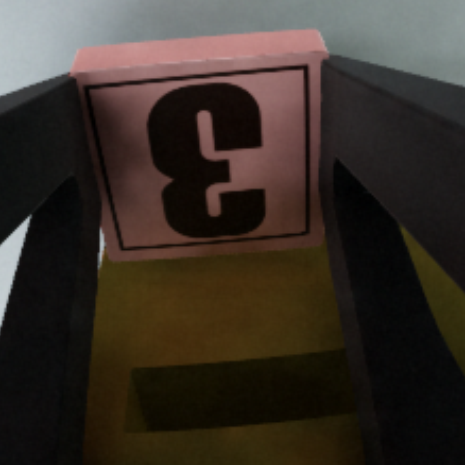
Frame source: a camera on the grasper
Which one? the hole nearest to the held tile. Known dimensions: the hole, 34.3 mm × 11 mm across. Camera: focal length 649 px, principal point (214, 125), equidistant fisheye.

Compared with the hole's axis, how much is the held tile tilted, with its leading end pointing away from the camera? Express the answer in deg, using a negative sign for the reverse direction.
7.6
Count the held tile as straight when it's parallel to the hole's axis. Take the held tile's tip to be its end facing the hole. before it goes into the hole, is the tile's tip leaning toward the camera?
no
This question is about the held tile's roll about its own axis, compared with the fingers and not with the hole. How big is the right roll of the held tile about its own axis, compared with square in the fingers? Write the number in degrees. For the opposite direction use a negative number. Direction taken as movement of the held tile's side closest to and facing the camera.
0.9
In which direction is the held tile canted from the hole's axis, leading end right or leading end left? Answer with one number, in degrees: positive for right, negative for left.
-1.8
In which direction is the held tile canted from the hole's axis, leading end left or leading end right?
left
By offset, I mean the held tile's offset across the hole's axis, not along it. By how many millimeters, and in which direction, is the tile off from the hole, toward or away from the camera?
22 mm away from the camera
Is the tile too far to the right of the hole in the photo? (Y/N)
N
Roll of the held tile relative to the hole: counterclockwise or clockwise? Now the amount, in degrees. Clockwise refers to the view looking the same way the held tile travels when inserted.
0.6° counterclockwise
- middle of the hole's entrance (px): (264, 389)
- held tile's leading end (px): (215, 239)
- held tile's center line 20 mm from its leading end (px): (203, 121)
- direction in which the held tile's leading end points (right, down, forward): [0.07, 0.84, 0.54]
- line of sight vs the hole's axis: 41.1°
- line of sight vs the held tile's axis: 47.1°
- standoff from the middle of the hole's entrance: 8 mm
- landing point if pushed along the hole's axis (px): (220, 282)
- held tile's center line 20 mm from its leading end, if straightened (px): (198, 111)
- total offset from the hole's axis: 22 mm
